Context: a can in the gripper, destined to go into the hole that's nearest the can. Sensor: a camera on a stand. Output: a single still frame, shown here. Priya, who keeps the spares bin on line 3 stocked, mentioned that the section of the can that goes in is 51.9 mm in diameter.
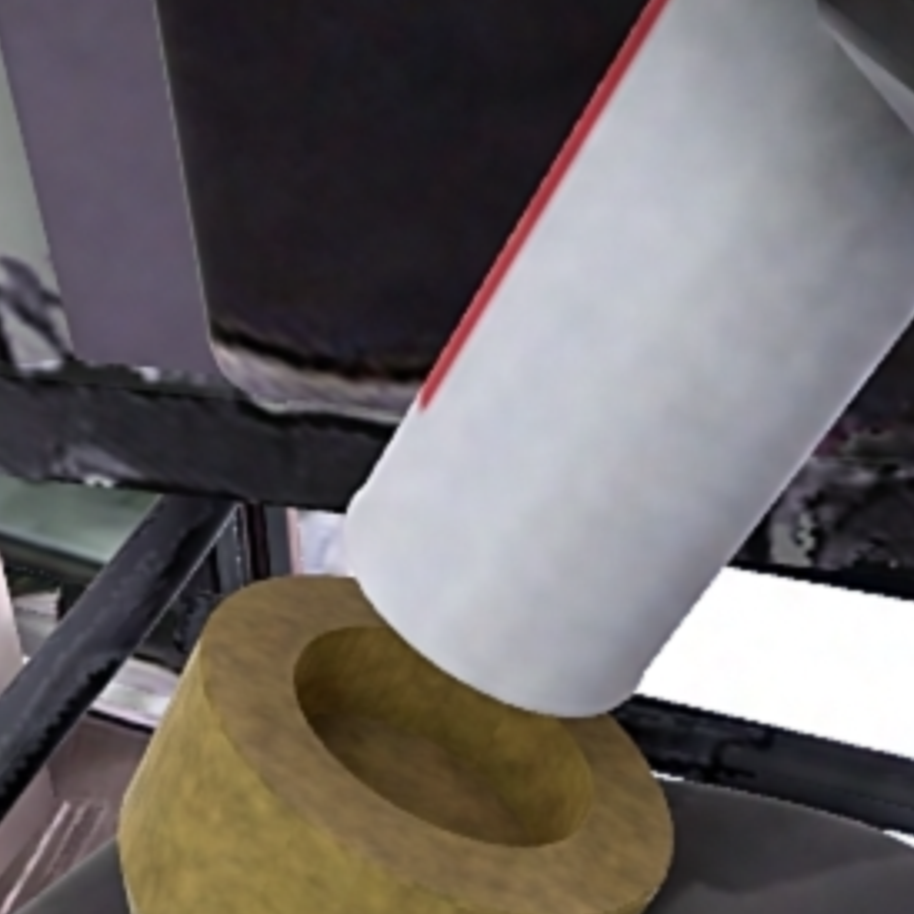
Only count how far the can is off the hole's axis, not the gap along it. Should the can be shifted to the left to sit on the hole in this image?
No
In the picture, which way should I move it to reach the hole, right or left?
right
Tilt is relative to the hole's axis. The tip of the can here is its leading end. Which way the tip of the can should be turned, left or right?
It should be turned to the right.
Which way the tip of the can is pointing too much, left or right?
It points too much to the left.
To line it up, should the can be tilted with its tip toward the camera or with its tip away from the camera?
Tilt it 4° with its tip toward the camera.
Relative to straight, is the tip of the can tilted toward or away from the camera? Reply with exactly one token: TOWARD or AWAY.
AWAY
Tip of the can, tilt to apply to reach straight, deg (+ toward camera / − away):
4°
